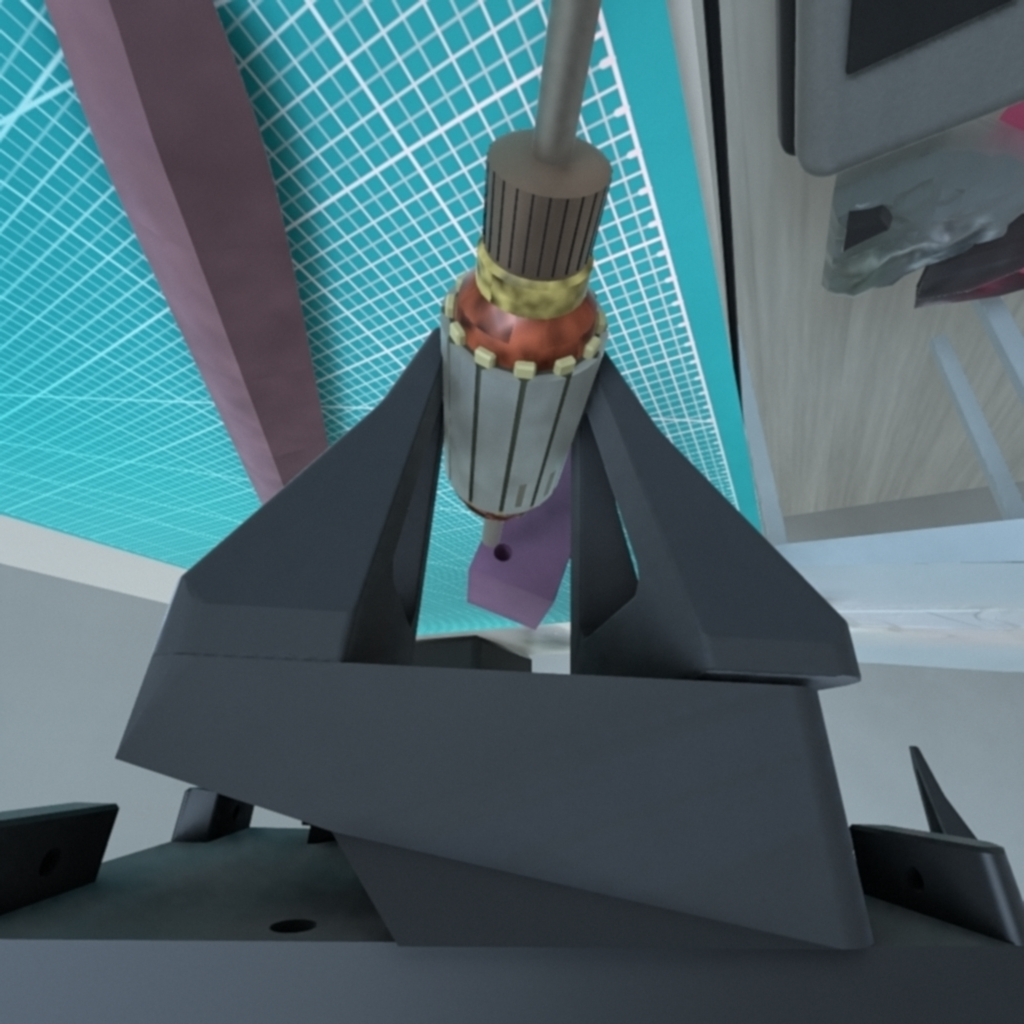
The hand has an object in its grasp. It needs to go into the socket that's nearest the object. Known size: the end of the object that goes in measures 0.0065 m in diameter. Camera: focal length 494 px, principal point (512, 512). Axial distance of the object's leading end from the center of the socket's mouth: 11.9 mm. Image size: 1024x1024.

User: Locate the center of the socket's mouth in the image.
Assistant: (502, 552)
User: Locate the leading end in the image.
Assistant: (490, 539)
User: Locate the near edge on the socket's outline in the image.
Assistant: (501, 561)
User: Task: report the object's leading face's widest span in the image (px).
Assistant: 19
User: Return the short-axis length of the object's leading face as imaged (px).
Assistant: 17
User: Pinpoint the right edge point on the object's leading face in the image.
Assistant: (499, 541)
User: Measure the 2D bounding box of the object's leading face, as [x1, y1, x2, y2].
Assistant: [481, 531, 499, 548]
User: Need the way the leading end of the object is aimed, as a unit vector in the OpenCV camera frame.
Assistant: [-0.10, 0.47, 0.87]
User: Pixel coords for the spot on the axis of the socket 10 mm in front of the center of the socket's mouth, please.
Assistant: (505, 543)
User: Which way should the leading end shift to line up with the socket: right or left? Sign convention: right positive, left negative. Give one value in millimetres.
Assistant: +5
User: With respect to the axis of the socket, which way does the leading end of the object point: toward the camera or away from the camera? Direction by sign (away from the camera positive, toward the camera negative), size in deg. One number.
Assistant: -4
